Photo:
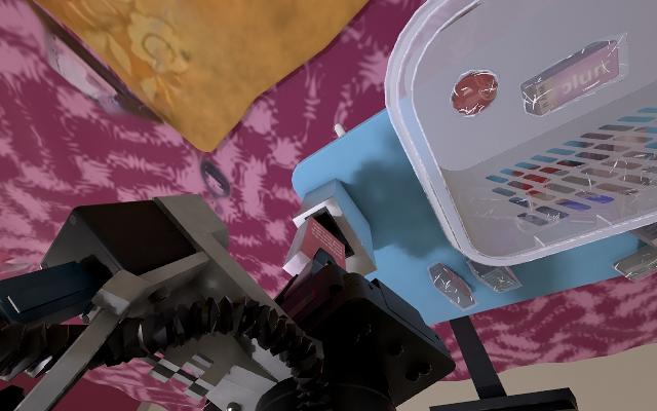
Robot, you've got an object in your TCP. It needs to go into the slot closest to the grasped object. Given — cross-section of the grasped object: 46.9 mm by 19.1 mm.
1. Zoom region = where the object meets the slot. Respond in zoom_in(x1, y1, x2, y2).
zoom_in(280, 180, 390, 290)
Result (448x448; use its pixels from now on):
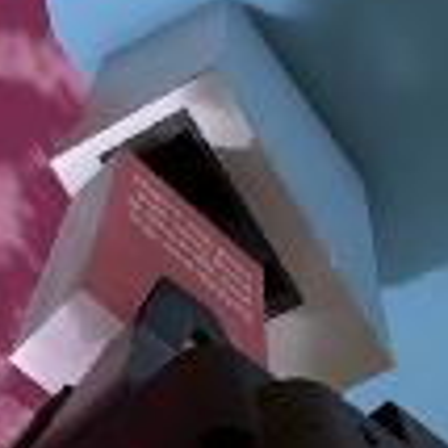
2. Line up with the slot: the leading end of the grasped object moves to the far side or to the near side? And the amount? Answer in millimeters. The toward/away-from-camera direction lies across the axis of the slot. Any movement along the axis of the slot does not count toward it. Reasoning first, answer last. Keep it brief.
Leading end at [167, 233], slot at [202, 230]
Gap along the axis ≈ 9.0 mm
Pushed straight in, it lands at [172, 220]
Its miss has a component of 1.2 px to the near side
Scale that way ≈ 3.65 px/mm
Offset = 1.2 / 3.65 = 0.3 mm
So: Far side, 0.3 mm
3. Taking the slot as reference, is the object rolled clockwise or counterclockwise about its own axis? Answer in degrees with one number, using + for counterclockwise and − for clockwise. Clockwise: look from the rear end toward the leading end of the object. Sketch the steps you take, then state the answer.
Across its leading end, its midline runs from [96, 172] to [236, 292]
Matched to the slot, that would run from [116, 157] to [216, 306]
So it's rolled about 15° counterclockwise
So: 15
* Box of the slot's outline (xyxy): [115, 128, 287, 326]
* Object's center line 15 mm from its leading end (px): [163, 261]
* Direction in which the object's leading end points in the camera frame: [0.03, -0.31, 0.95]
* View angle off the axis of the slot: 22 degrees
